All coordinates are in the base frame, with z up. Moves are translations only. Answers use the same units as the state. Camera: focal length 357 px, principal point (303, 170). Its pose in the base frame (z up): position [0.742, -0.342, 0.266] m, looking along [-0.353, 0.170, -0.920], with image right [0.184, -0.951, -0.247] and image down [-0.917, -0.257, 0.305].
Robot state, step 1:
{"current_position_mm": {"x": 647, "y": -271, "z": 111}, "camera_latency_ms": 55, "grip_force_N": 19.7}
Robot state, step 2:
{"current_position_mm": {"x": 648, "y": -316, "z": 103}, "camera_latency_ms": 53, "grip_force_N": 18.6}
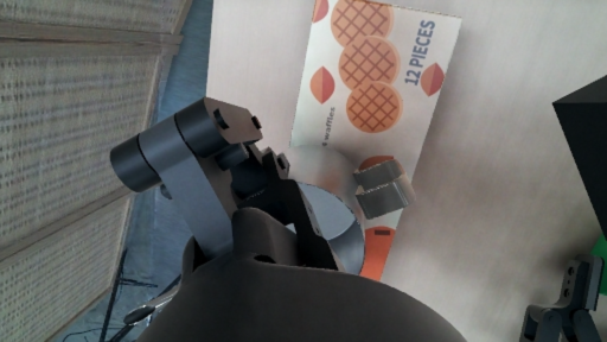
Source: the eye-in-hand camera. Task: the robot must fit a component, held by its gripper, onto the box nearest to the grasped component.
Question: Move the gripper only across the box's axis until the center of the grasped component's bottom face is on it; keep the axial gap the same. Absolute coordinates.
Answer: {"x": 661, "y": -335, "z": 103}
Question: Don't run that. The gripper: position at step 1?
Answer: {"x": 647, "y": -271, "z": 111}
